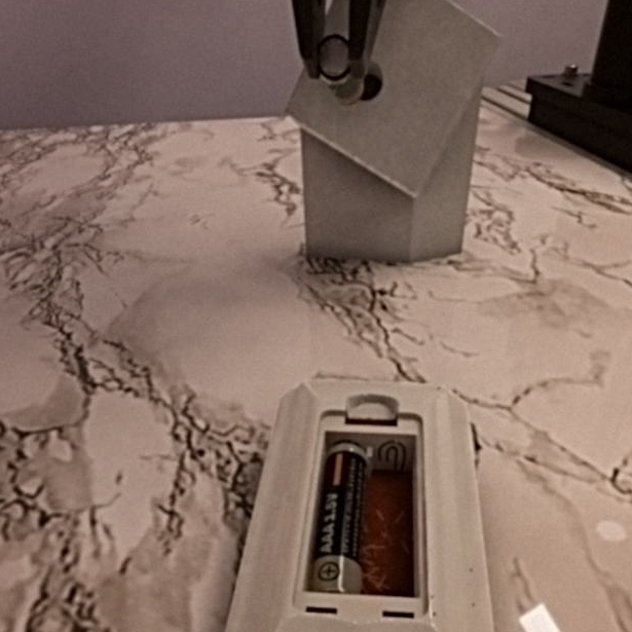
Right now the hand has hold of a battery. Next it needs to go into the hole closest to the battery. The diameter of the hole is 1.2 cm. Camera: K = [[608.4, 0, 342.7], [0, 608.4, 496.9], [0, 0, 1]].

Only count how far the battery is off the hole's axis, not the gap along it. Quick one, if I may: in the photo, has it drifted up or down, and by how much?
Down, 4.7 mm
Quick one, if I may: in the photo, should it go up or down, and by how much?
Up, 4.7 mm
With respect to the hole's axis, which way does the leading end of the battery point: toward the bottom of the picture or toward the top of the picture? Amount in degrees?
Down, 0.3°
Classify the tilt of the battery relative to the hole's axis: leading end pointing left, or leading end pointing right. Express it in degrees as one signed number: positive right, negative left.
+1.3
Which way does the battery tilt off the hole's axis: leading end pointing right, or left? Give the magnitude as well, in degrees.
Right, 1.3°
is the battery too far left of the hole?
yes
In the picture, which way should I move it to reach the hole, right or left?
right
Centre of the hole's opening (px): [365, 80]
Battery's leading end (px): [348, 87]
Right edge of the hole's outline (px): [383, 79]
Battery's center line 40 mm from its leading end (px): [335, 59]
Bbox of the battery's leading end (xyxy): [332, 68, 364, 106]
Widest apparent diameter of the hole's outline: 42 px
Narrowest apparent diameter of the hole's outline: 35 px
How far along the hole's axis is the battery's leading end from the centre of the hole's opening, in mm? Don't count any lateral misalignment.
Hard to tell from nearly end-on: about 14 to 41 mm. A side view would settle it.
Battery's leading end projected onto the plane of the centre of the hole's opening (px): [351, 96]
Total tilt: 1.4°
